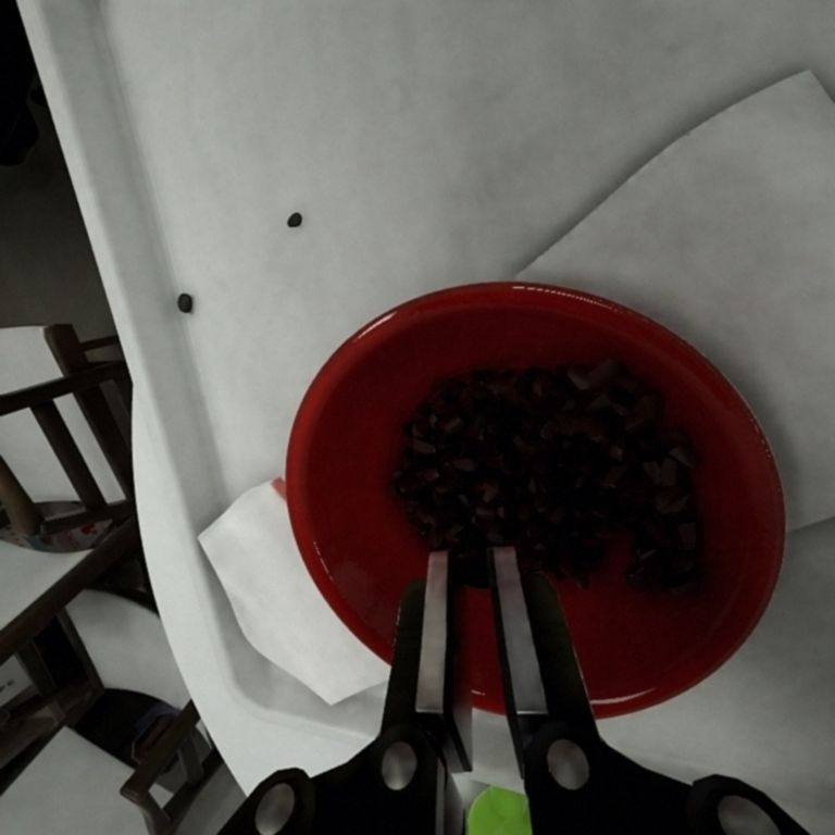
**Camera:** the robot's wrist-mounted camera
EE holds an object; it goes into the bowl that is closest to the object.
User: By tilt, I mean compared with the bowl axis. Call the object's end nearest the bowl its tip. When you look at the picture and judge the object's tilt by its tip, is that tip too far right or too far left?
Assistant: The tip is too far left.
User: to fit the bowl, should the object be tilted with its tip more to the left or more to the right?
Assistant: right
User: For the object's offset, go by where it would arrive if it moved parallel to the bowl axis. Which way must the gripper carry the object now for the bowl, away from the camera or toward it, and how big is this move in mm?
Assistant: Away from the camera, 10.2 mm.
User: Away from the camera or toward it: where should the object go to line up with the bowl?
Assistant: Away from it
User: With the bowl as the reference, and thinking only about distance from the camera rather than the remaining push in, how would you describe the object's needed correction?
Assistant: Further from the camera
